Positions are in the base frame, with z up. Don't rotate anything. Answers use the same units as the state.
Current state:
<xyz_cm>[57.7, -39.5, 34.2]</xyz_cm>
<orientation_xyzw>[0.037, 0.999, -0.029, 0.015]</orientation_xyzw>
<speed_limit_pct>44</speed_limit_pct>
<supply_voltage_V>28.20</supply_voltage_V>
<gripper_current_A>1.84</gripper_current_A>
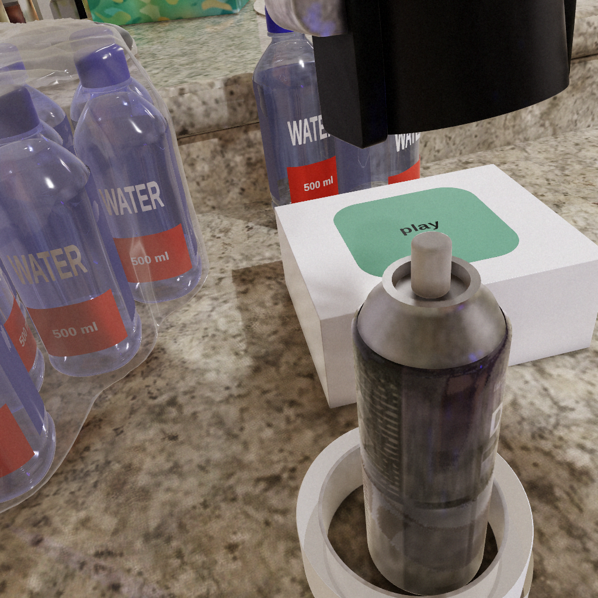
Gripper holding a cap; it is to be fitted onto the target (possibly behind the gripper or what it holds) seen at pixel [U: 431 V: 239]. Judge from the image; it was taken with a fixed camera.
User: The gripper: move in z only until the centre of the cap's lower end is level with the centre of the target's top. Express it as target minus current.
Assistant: [0.0, 0.0, -3.8]
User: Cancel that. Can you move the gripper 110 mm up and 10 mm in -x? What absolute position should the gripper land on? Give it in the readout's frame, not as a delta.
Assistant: [56.7, -39.5, 45.2]
